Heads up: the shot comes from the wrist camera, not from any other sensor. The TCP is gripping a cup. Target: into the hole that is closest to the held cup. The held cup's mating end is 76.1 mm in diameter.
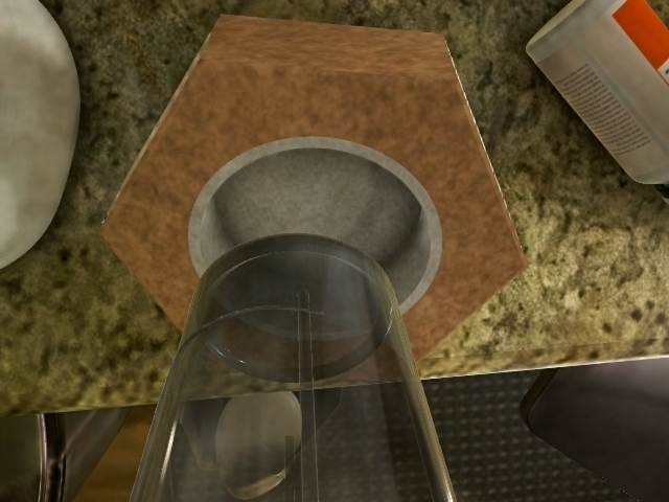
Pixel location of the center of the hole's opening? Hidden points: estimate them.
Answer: [315, 250]
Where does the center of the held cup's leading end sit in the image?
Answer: [294, 306]
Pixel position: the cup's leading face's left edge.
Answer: [195, 304]
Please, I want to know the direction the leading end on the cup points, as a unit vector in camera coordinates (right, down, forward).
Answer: [-0.05, -0.65, 0.76]
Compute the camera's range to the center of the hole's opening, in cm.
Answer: 22.8 cm
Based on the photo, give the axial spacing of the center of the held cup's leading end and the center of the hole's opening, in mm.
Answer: 6
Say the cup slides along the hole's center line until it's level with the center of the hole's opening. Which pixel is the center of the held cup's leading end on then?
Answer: [295, 294]
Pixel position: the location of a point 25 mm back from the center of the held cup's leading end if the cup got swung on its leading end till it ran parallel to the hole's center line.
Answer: [290, 358]
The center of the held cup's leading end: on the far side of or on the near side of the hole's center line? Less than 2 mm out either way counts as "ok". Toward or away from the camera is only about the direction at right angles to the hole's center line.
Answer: Far side
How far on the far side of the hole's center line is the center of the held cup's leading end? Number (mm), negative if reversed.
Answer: 21
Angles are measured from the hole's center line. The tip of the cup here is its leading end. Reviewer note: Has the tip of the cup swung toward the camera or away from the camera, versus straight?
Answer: The tip has swung 3° toward the camera.
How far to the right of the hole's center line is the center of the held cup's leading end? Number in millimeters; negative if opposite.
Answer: -6
